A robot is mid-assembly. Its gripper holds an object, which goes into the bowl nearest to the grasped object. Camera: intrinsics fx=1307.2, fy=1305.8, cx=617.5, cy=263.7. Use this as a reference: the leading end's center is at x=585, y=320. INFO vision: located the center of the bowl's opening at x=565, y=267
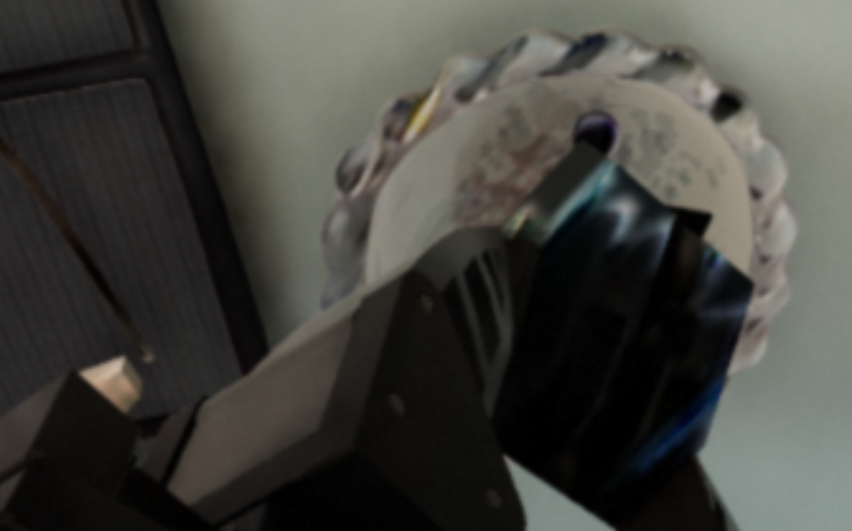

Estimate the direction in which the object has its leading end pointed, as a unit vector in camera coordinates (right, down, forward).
[-0.34, -0.26, 0.90]
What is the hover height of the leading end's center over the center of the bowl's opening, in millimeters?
21 mm
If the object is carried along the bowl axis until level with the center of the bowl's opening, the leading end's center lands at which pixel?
x=570, y=266
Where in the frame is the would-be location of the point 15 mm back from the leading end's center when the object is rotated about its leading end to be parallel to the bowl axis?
x=597, y=364
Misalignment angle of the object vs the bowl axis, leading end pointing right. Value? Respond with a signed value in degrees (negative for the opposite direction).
-13
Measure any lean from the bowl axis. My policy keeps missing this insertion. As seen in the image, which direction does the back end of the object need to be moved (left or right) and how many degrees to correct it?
Left, 13 degrees
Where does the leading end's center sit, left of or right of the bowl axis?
Right
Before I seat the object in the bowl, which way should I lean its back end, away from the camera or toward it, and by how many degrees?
Away from the camera, by 7 degrees.
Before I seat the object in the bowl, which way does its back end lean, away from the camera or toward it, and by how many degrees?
Toward the camera, by 7 degrees.
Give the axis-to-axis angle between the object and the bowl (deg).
15 degrees
